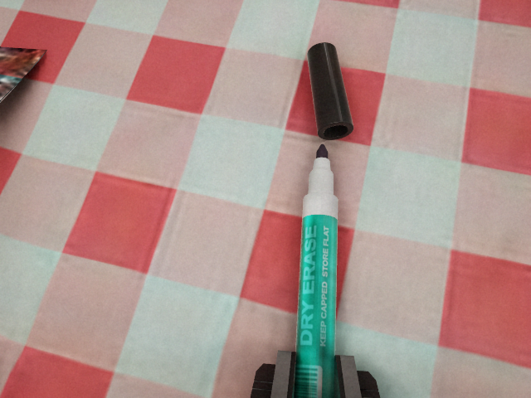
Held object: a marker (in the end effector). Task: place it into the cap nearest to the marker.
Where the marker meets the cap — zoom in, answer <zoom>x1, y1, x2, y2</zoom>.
<zoom>280, 100, 380, 200</zoom>
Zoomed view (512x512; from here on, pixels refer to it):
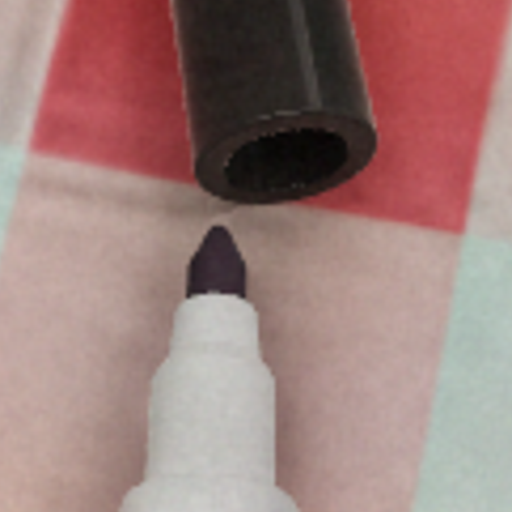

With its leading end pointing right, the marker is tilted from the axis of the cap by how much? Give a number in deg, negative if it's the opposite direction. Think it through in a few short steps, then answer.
Leading end at [218, 227]
20 mm back along its center line: [211, 436]
If it were straight, that would be at [252, 438]
The difference has a component of 40.2 px left
At about 11.92 px/mm, that's 40.2 / 11.92 = 3.4 mm
Its rear end leans asin(3.4 / 20) = 10° that way, so its leading end points right
Answer: 10
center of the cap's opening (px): [286, 161]
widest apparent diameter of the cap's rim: 126 px
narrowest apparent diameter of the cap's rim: 58 px
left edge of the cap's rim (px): [224, 173]
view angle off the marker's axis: 61°
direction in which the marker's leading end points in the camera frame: [0.08, -0.92, 0.38]
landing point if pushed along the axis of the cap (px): [210, 172]
